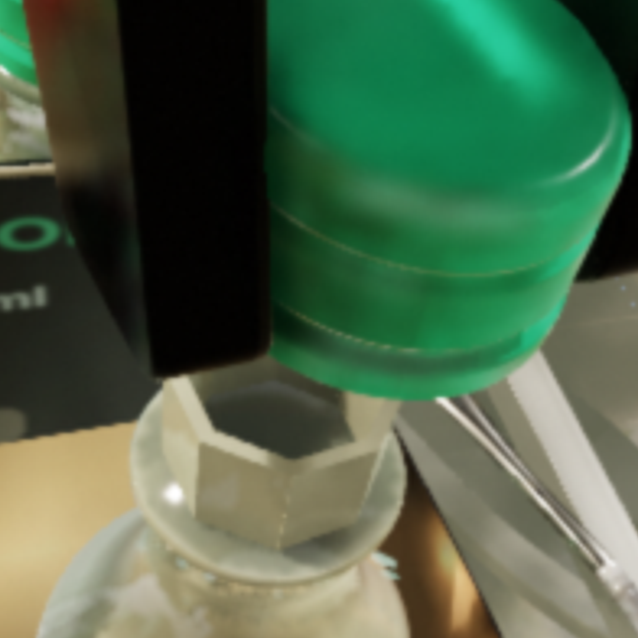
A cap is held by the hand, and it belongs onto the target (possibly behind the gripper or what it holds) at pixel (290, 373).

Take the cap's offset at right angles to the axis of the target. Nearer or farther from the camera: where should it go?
farther
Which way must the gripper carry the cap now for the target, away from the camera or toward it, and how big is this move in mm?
Away from the camera, 4 mm.
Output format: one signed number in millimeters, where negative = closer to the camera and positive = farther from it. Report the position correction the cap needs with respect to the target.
4
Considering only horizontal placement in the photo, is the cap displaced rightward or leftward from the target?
It's displaced rightward.
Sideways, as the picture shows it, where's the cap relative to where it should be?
Too far right
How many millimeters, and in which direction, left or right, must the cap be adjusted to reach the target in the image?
5 mm, left
